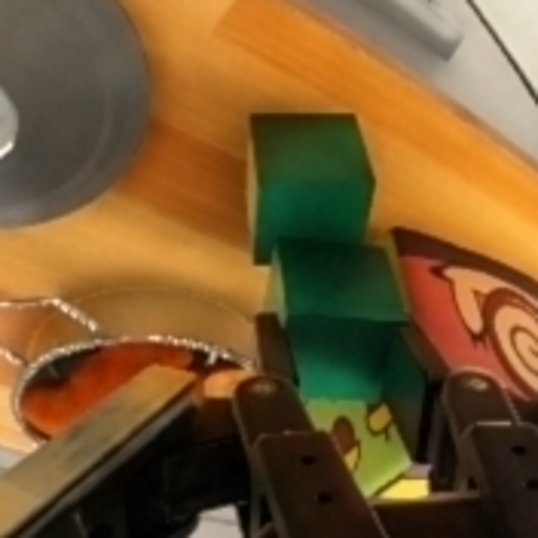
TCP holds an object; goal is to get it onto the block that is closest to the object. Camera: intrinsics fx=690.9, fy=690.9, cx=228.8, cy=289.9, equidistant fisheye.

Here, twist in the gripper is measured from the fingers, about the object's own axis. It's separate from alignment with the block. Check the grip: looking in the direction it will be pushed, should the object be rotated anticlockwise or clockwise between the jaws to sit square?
It should be rotated anticlockwise between the jaws.
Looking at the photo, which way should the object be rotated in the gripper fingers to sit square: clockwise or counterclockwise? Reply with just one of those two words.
counterclockwise
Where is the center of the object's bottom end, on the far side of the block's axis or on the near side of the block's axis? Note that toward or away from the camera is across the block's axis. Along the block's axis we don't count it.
Far side
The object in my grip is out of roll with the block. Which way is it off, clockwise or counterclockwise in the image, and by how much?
Clockwise, by 7°.
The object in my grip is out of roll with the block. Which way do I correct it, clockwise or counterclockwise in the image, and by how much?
Counterclockwise, by 7°.
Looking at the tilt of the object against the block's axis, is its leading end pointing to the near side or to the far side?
Far side
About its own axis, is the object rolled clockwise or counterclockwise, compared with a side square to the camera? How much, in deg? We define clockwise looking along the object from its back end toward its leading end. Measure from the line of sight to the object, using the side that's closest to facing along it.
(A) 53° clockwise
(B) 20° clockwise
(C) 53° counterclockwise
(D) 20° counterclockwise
B
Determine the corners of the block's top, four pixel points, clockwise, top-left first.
(256,183), (377,182), (360,264), (252,267)
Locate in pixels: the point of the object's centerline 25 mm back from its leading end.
(333,349)
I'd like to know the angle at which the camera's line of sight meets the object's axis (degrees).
41°
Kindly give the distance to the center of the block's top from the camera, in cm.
17.5 cm
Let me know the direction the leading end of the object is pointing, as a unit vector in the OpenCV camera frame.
[-0.03, -0.65, 0.76]
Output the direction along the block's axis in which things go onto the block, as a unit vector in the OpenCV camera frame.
[-0.04, -0.76, 0.65]
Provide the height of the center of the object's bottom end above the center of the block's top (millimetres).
3.1 mm
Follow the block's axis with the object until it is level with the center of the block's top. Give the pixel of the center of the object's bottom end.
(319,274)
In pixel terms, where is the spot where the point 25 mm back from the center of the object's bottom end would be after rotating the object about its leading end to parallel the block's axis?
(333,359)
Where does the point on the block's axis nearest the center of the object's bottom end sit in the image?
(313,235)
